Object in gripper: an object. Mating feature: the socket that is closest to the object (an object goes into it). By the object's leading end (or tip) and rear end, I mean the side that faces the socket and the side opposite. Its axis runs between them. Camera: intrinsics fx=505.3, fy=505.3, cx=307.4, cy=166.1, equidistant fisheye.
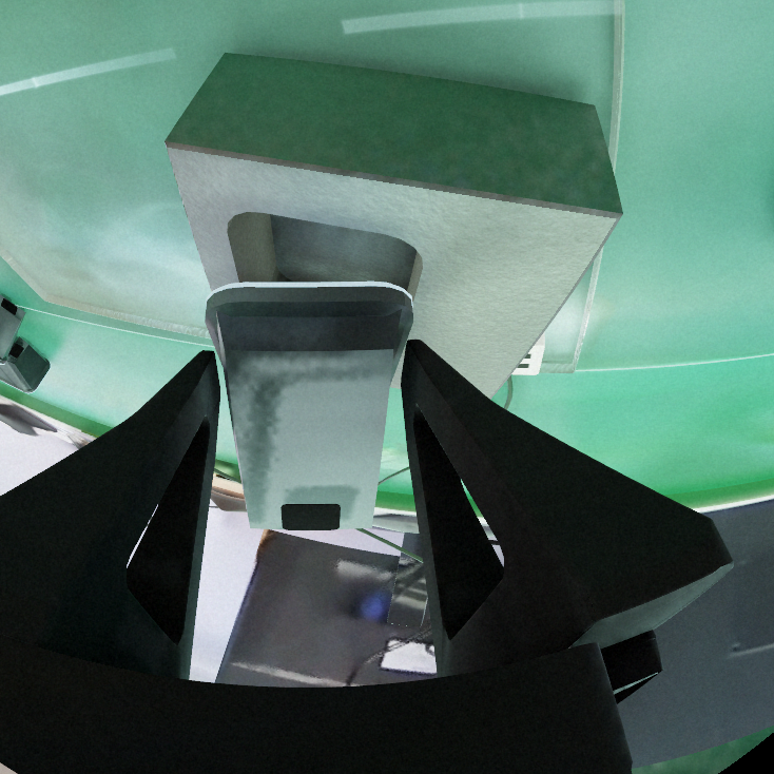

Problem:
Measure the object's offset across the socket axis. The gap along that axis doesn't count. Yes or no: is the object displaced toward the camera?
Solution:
No
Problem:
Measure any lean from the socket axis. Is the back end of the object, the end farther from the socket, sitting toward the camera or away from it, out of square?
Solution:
Toward the camera
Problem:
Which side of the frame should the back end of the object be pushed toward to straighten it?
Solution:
Left
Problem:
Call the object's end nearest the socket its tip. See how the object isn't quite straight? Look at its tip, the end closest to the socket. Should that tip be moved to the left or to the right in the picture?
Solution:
Right
